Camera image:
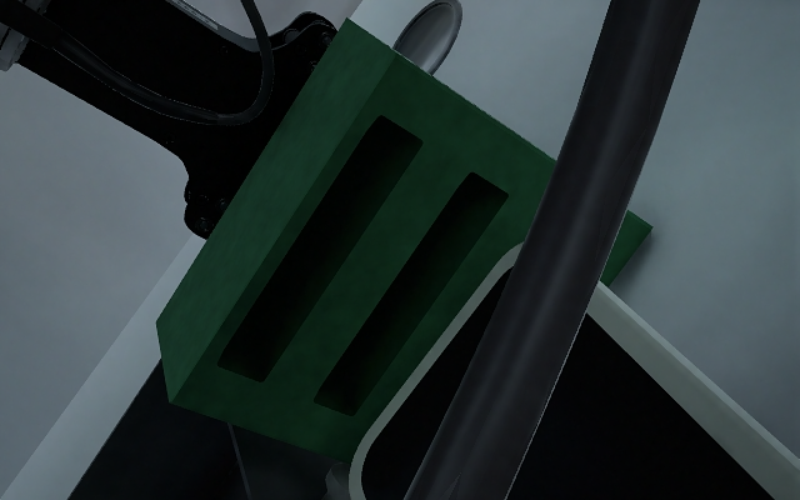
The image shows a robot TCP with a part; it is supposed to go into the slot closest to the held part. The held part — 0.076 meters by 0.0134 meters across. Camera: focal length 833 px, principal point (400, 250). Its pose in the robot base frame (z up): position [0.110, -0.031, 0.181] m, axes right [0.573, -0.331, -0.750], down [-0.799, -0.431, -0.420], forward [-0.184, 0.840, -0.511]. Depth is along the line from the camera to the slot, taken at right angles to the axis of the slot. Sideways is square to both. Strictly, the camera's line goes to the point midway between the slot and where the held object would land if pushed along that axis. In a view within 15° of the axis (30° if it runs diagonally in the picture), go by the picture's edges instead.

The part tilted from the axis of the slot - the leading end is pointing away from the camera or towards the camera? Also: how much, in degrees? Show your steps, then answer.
If it were straight, the part would be seen about 41° from end-on
It's seen about 36° from end-on
Its back end leans 41 - 36 = 5° towards the camera, so its leading end points away from the camera
So: Away, 5°
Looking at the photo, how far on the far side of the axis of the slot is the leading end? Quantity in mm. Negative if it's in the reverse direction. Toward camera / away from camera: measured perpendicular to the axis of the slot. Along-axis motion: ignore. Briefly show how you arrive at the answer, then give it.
Leading end at (449, 359), slot at (408, 299)
Gap along the axis ≈ 29.3 mm
Pushed straight in, it lands at (408, 301)
Its miss has a component of 1.4 px away from the camera
Scale that way ≈ 2.97 px/mm
Offset = 1.4 / 2.97 = 0.5 mm
So: 0.5
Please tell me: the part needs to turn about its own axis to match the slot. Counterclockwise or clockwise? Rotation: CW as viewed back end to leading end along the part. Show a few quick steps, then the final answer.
Across its leading end, its midline runs from (373, 457) to (529, 256)
Matched to the slot, that would run from (377, 458) to (525, 254)
So it's rolled about 2° clockwise
So: Counterclockwise
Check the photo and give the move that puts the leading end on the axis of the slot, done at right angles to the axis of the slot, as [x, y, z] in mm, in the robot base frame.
[0.5, 0.0, 0.3]
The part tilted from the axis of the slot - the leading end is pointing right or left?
Right
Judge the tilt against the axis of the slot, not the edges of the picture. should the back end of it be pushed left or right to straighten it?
right
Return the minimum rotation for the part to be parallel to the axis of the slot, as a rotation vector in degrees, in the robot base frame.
[5, 0, 0]
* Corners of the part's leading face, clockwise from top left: (509, 243), (548, 269), (393, 466), (353, 447)
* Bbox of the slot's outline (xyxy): [310, 169, 510, 417]
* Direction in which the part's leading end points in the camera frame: [-0.27, -0.39, 0.88]
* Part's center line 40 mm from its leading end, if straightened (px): (524, 466)
